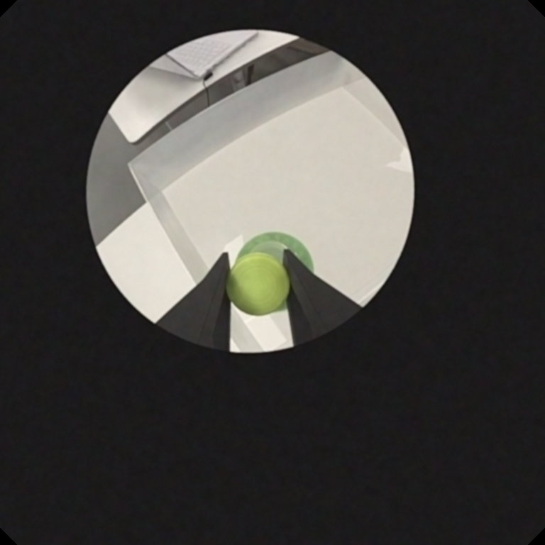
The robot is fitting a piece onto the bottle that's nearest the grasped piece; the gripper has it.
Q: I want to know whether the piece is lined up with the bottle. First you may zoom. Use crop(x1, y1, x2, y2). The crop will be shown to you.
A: crop(160, 230, 310, 380)
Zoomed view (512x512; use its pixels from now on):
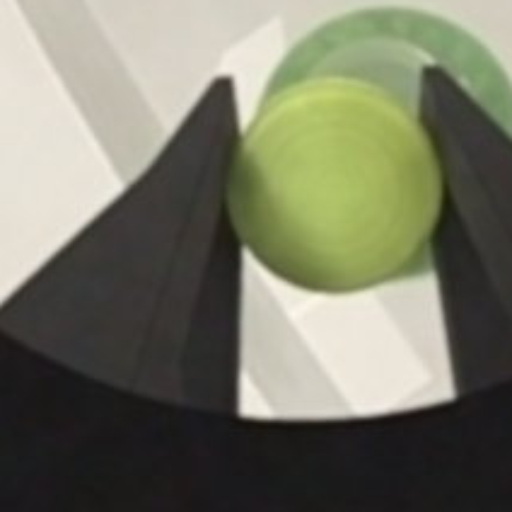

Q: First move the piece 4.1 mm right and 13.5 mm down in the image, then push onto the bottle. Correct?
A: No. That move goes the wrong way. Swing the piece's top 8° left and 11° up in the image, pivoting on its bottom. Move the piece 4.1 mm right and 13.5 mm up in the image. Then push it straight on.

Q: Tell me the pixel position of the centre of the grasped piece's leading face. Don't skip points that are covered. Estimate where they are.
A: [333, 181]

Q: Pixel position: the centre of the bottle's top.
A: [371, 110]

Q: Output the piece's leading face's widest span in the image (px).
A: 203 px

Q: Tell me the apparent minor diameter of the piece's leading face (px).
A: 201 px

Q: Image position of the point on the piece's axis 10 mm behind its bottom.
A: [334, 189]

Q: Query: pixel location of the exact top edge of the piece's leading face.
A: [334, 78]

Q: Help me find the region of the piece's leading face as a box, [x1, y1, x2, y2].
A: [232, 78, 435, 281]

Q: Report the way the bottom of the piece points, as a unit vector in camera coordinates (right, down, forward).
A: [-0.06, -0.08, 0.99]

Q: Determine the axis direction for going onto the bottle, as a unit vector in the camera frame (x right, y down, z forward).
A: [0.07, 0.11, 0.99]

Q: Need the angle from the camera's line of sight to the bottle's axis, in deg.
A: 10°
